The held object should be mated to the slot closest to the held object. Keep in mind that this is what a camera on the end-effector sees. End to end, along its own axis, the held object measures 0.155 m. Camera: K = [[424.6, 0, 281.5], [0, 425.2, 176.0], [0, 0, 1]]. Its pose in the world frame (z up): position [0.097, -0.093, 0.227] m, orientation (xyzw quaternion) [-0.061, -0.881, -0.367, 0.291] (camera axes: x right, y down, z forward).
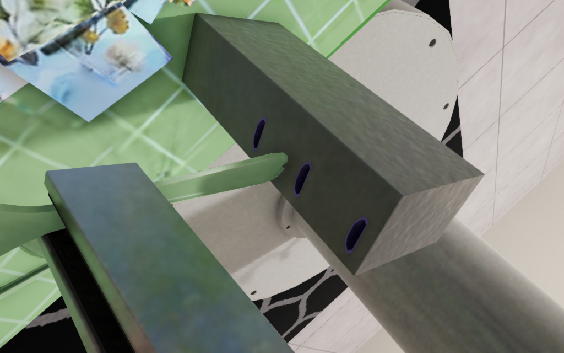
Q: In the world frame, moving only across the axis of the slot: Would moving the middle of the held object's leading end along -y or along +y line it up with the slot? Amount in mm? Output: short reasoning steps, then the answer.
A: Move toward the bottom of the picture ≈ 7.2 mm, along [0.18, 0.70, 0.69]
Move to the far side ≈ 0.9 mm, along [0.17, 0.67, -0.73]
y: 7.2 × 0.7 + 0.9 × 0.67 = 5.6 mm
So: +y, 5.6 mm

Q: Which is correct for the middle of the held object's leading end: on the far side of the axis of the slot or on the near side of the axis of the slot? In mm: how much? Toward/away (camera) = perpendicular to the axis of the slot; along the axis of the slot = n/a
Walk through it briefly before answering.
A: Leading end at (284, 163), slot at (301, 178)
Gap along the axis ≈ 9.0 mm
Pushed straight in, it lands at (300, 161)
Its miss has a component of 1.5 px to the near side
Scale that way ≈ 1.55 px/mm
Offset = 1.5 / 1.55 = 1.0 mm
So: near side, 1.0 mm

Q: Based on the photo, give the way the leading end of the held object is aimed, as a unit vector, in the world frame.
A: [-0.93, 0.33, -0.18]

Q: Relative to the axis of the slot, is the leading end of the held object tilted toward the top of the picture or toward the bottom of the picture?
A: up

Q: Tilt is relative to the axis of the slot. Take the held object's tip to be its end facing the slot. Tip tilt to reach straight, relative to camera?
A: 11° toward the camera.

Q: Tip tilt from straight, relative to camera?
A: 11° away from the camera.

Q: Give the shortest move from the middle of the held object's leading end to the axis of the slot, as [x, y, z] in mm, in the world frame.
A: [1.5, 5.7, 4.3]
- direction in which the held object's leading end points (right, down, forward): [0.63, -0.17, 0.76]
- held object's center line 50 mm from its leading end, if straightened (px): (171, 180)
